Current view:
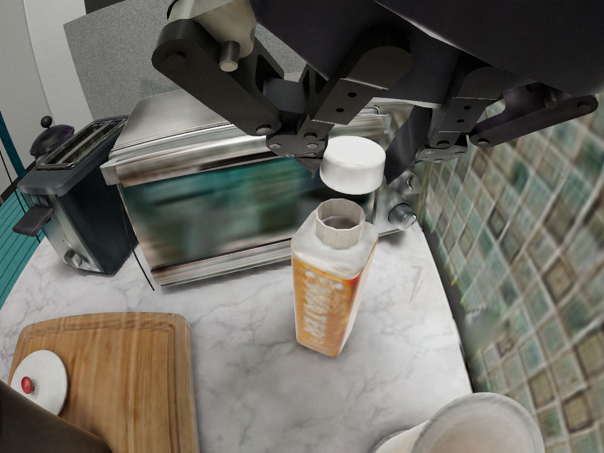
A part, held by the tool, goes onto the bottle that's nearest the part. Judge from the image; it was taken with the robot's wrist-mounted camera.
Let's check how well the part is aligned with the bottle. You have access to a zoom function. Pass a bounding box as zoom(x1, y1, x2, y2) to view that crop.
zoom(300, 120, 420, 240)
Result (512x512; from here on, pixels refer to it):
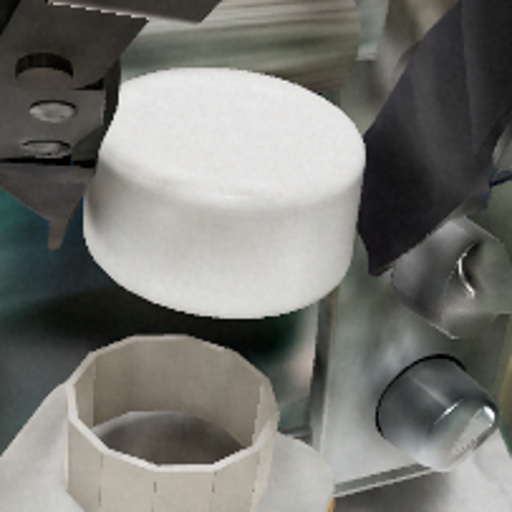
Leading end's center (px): (217, 241)
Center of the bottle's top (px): (172, 399)
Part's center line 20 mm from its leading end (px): (230, 129)
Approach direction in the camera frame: [0.00, 0.73, 0.68]
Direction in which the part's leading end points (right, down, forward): [0.00, 0.73, 0.69]
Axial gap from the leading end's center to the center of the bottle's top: 32 mm
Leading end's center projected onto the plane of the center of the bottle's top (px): (199, 396)
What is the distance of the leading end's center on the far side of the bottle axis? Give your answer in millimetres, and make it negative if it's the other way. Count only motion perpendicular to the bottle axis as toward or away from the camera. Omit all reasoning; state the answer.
2
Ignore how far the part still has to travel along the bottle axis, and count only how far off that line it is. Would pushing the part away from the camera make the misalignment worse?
Yes
